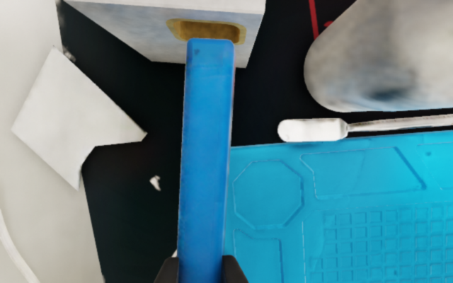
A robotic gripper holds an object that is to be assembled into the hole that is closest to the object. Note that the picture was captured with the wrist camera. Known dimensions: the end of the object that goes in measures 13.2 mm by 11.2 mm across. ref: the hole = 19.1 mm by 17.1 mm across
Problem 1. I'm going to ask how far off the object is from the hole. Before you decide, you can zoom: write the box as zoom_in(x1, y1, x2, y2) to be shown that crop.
zoom_in(120, 0, 380, 260)
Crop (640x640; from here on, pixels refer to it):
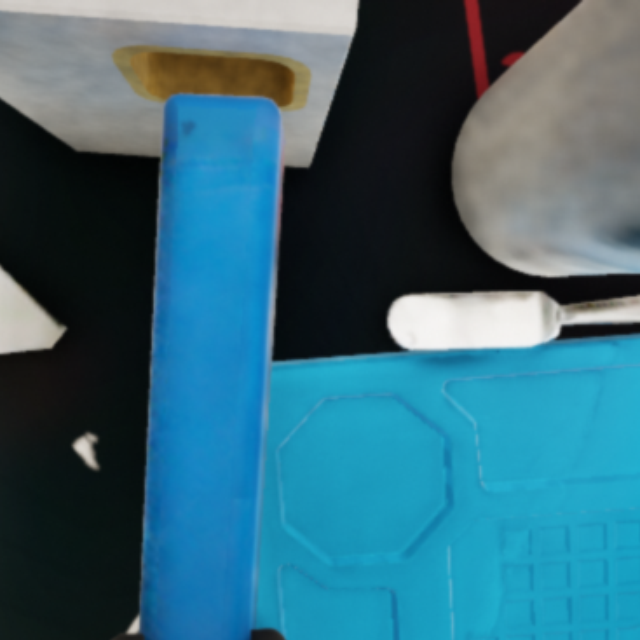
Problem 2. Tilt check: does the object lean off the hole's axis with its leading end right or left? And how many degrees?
0°
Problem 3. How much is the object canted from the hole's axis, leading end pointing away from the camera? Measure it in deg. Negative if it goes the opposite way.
+9
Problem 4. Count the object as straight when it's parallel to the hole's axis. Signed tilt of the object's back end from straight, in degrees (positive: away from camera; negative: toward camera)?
-9°
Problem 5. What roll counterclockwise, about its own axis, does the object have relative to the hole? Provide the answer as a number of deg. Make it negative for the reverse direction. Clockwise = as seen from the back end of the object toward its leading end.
+6
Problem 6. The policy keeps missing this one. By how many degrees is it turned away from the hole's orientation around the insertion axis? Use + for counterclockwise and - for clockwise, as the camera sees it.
6°
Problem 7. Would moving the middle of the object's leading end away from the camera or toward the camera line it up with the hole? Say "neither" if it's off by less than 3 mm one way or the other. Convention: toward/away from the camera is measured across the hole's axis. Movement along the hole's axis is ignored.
away
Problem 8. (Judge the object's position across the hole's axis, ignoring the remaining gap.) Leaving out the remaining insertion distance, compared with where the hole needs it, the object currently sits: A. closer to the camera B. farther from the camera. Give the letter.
A
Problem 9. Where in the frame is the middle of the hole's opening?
(216, 82)
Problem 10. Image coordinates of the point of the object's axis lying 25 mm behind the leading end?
(214, 325)
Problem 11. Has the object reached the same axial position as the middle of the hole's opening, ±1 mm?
no
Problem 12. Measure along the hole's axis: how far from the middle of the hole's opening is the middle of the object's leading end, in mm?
4 mm
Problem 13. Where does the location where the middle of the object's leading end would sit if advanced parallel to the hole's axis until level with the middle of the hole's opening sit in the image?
(229, 68)
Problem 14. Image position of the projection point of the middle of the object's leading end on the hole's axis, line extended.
(213, 118)
